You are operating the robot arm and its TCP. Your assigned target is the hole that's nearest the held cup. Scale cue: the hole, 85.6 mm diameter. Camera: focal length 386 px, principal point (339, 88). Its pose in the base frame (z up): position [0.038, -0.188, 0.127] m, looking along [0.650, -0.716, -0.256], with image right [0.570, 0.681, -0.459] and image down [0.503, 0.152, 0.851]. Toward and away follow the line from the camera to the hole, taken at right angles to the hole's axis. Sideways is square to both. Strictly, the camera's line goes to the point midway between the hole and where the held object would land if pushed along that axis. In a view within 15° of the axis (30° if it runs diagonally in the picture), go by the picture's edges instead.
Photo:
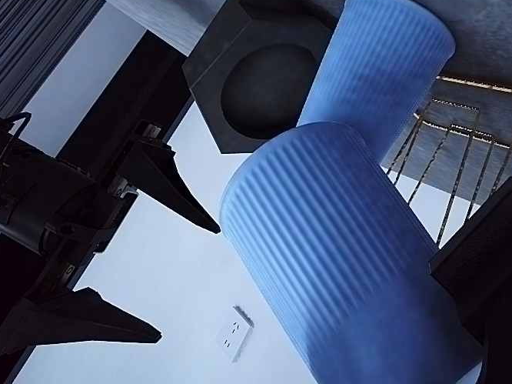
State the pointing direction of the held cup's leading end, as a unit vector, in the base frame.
[-0.08, -0.93, -0.36]

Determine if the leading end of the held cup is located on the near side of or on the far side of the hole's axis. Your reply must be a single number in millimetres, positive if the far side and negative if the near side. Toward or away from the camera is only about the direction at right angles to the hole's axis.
-20.9

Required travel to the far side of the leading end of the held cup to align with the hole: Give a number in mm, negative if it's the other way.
20.9

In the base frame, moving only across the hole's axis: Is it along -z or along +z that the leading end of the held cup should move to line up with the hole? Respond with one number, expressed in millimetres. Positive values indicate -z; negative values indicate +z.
10.8

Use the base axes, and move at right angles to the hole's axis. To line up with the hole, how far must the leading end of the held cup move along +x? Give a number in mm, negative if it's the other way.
26.0

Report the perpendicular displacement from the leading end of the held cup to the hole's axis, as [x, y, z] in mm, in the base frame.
[26.0, 4.5, -10.8]

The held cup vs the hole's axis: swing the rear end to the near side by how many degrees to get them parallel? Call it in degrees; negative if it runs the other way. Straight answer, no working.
4

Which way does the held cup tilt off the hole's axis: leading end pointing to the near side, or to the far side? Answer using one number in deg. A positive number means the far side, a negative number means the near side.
-4

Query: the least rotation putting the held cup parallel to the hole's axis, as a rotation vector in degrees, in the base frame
[2, -2, 4]

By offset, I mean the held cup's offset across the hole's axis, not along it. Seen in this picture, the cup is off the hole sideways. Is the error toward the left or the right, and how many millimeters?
Toward the left, 19.5 mm

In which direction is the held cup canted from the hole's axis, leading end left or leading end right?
left

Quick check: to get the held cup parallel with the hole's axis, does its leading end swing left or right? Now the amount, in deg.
right, 3°
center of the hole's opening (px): (276, 93)
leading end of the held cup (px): (299, 188)
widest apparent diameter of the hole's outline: 111 px
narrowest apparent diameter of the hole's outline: 90 px
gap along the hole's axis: 112.3 mm
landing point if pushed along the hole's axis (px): (242, 88)
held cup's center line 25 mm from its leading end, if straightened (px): (319, 223)
